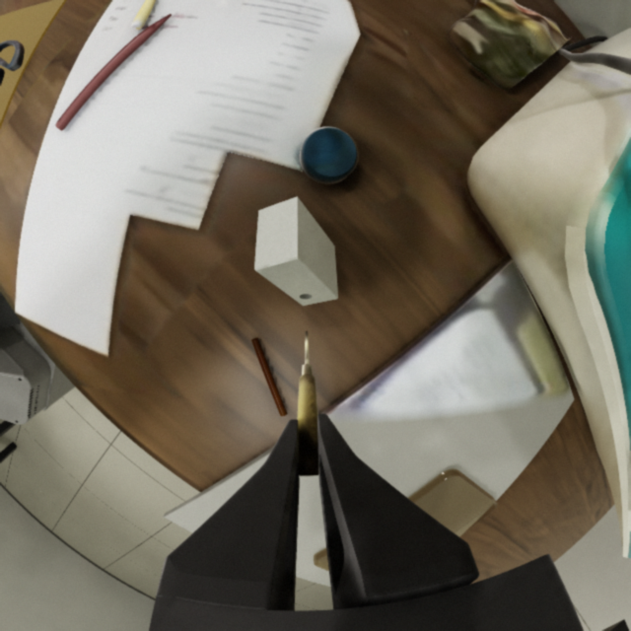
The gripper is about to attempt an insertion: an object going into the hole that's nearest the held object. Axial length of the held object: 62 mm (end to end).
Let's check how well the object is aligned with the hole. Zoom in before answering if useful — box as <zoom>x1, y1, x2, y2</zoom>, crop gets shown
<zoom>230, 280, 380, 430</zoom>
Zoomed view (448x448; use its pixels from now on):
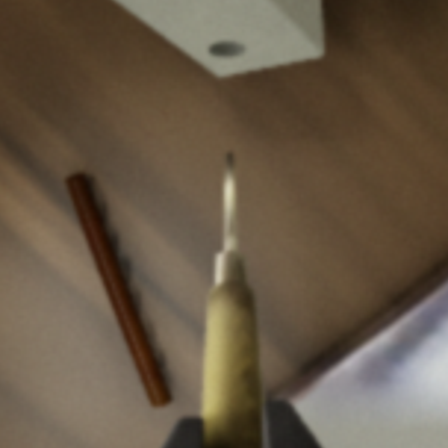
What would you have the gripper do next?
Swing the object's back end 11.1° to the far side, pivoting on its leading end. Move the object 6.9 mm to the near side. Then slide it straight in.
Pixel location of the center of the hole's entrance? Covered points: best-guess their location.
(227, 49)
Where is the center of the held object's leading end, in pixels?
(229, 151)
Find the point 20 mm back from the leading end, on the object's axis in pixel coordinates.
(231, 278)
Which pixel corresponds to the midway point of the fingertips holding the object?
(233, 445)
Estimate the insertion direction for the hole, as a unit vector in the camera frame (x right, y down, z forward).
[-0.03, -0.94, 0.34]
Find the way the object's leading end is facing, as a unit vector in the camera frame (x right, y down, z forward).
[-0.03, -0.85, 0.52]
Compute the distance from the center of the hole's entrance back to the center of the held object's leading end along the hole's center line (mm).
13.2
